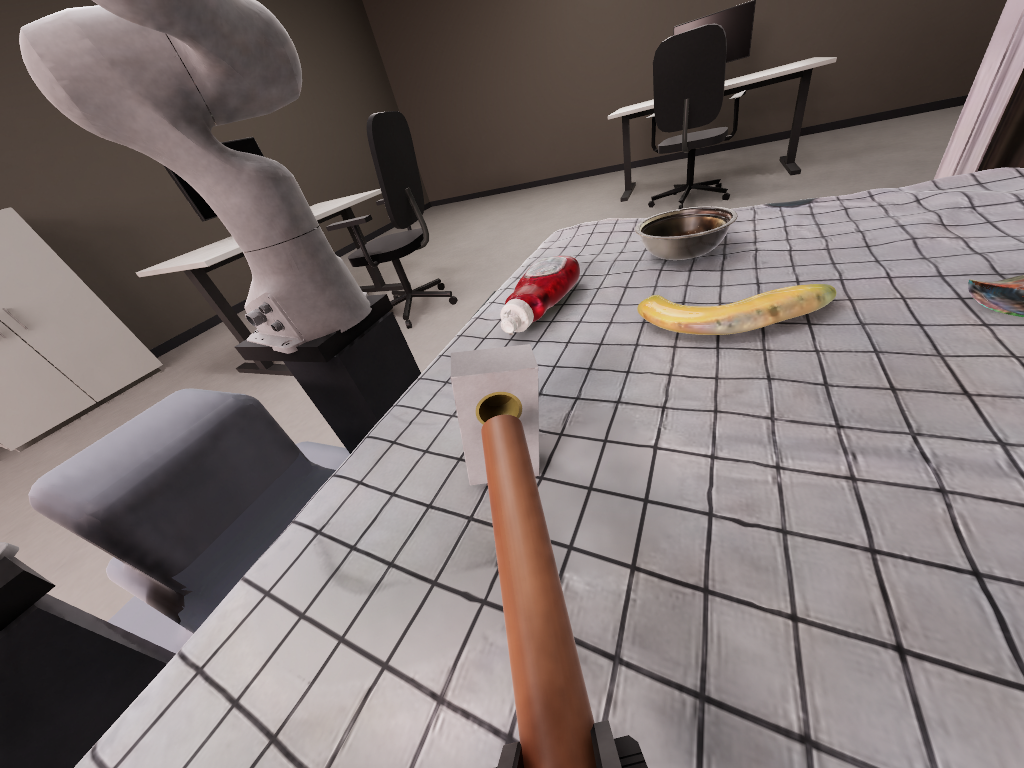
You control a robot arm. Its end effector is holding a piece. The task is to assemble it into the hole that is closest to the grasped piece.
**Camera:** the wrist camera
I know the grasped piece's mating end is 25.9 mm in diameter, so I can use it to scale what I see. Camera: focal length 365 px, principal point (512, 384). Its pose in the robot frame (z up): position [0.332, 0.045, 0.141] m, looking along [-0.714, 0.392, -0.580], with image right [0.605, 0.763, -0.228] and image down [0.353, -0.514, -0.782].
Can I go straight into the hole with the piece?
Not yet. Swing the piece's rear end 6.6° toward the viewer, pivoting on its leading end. Then guide it straight in.

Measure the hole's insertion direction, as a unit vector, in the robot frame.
[-0.86, 0.51, 0.00]

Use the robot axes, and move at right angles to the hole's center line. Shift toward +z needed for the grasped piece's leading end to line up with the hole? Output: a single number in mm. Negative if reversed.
0

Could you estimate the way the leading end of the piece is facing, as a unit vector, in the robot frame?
[-0.86, 0.51, 0.12]

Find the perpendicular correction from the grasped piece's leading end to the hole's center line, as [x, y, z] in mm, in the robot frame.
[0.0, 0.1, -0.3]

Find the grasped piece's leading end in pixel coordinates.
(501, 428)

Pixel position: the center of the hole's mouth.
(499, 410)

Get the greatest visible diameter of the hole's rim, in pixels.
40

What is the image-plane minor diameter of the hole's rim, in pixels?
31

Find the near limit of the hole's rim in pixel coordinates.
(496, 394)

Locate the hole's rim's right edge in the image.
(519, 407)

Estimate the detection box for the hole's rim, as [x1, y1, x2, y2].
[478, 394, 519, 426]

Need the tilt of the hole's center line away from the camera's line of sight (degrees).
39.2

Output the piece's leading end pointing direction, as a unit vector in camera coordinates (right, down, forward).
[-0.16, -0.65, 0.74]

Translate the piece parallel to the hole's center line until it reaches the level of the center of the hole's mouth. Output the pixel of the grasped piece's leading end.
(498, 410)

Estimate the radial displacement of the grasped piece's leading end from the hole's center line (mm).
0
